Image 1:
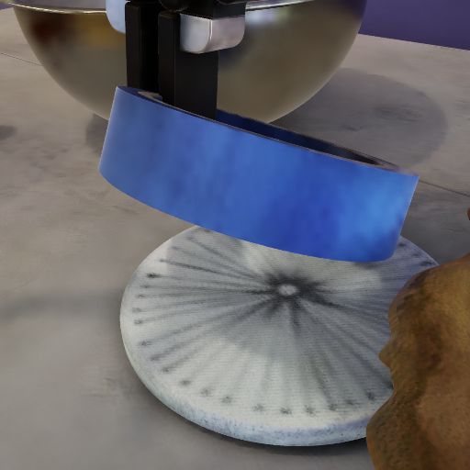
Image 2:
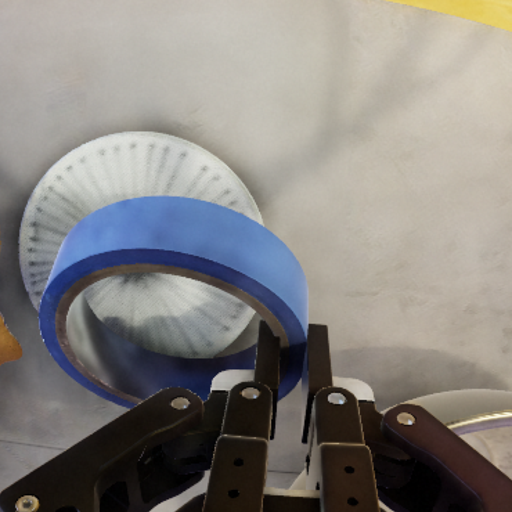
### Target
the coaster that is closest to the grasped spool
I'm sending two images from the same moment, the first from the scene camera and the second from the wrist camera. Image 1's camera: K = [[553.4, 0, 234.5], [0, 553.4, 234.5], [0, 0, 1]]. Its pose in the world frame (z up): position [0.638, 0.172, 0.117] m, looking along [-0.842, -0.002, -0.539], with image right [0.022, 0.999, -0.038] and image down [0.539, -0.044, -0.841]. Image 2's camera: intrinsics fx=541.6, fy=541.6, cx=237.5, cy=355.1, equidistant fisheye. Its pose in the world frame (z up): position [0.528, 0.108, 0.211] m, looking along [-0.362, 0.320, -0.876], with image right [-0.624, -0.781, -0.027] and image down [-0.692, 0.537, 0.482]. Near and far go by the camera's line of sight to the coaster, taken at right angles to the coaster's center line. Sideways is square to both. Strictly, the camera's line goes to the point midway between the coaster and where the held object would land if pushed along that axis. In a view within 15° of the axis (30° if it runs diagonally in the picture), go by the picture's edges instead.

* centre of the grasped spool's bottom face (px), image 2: [179, 298]
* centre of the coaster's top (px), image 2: [137, 262]

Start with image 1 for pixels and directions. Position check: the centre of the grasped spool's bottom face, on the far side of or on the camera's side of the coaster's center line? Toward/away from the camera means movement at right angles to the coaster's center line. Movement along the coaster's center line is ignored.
far side

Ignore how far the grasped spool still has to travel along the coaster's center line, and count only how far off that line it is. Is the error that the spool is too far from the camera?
Yes
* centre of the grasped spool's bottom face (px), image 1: [248, 204]
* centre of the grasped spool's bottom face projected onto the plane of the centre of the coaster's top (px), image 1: [249, 260]
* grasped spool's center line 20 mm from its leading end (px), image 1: [266, 142]
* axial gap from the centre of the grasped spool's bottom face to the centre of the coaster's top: 22 mm

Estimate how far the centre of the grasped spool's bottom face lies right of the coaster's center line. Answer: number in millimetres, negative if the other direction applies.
-12
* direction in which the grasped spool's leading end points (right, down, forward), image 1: [-0.27, 0.93, 0.24]
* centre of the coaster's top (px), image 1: [287, 290]
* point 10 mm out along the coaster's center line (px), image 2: [132, 271]
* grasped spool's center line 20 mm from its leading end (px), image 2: [170, 342]

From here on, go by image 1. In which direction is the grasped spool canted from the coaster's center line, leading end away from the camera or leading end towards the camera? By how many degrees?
towards, 19.2°
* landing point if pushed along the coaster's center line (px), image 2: [186, 277]
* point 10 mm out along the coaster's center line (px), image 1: [288, 264]

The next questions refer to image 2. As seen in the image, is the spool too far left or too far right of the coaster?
Too far right

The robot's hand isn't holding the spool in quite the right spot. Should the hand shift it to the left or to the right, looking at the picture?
It should shift it to the left.
